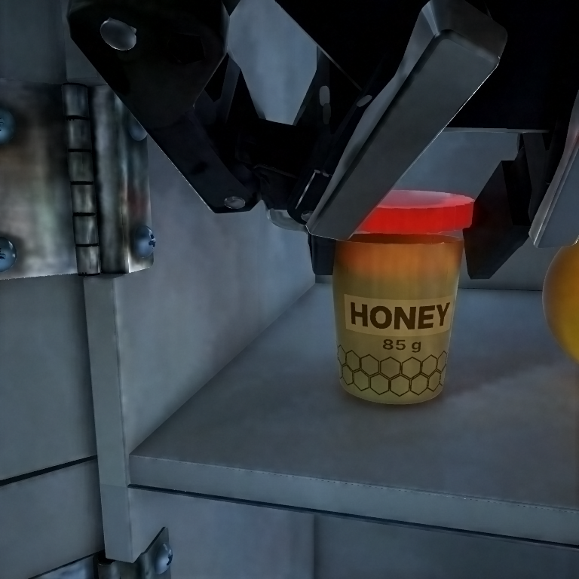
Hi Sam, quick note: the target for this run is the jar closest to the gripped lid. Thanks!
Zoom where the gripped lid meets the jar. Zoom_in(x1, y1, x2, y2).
zoom_in(240, 50, 490, 300)
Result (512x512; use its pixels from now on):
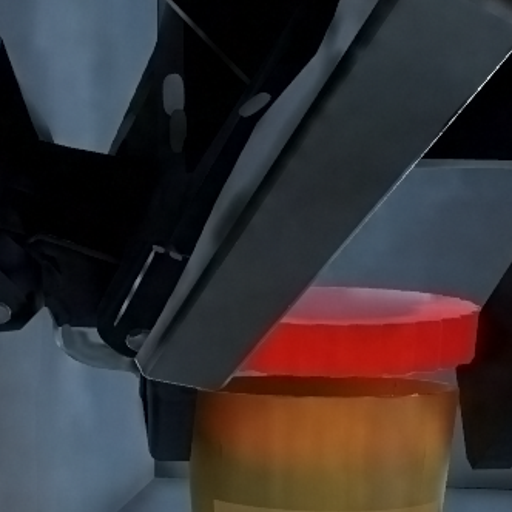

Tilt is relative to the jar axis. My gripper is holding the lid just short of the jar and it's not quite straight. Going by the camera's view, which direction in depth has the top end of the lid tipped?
Toward the camera

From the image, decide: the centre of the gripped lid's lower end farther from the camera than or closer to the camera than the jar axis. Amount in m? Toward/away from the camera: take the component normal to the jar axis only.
Hard to tell from this view: somewhere between 0.0040 m closer and 0.0100 m farther. I'd look again from closer, or from another side.

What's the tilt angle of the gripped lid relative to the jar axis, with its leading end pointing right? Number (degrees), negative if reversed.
-1

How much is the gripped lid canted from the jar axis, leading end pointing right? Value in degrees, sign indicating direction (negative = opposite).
-1
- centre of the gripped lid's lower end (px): (320, 349)
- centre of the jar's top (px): (317, 384)
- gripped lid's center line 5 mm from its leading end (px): (322, 319)
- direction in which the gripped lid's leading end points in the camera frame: [0.01, 0.95, 0.30]
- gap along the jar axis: 0.0057 m
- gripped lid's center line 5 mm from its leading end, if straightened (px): (321, 319)
